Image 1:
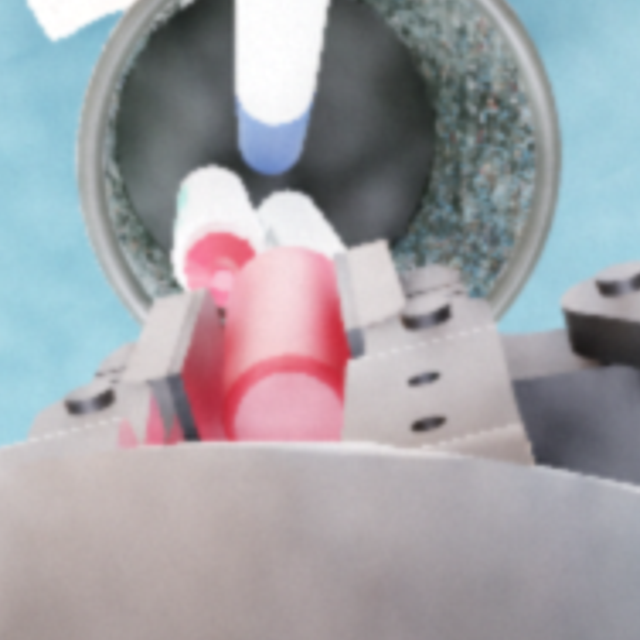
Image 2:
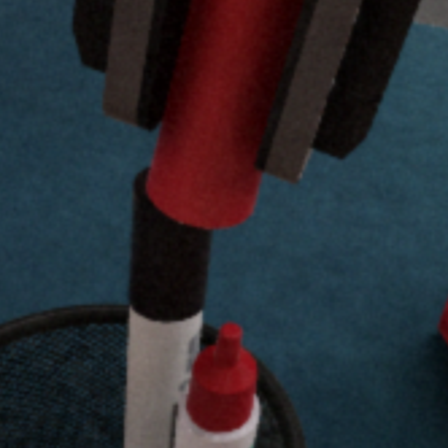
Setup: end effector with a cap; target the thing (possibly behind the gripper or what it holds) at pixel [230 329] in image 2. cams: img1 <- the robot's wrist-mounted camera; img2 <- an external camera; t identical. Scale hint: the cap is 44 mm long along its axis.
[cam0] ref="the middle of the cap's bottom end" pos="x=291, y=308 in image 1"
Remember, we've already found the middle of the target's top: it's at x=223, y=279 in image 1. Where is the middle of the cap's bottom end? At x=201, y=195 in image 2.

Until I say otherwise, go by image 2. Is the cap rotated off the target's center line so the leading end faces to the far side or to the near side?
near side
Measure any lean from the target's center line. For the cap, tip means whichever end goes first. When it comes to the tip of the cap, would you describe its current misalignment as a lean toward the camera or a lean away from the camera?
Toward
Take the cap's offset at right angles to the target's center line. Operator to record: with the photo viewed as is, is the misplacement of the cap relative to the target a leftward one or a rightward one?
Leftward
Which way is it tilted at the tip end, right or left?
left
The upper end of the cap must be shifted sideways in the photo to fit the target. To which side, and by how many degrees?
Left, 9°
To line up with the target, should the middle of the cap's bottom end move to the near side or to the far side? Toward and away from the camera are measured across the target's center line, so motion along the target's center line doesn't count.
near side
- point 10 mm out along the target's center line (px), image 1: x=227, y=289
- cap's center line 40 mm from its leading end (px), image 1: x=289, y=410
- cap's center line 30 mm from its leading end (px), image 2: x=242, y=27
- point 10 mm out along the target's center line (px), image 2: x=234, y=290
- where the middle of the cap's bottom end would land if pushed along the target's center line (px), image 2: x=195, y=312
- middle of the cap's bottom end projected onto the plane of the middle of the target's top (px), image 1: x=272, y=278
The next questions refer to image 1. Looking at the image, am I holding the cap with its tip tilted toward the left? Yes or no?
No
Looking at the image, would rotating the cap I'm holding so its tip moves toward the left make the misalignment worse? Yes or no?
No
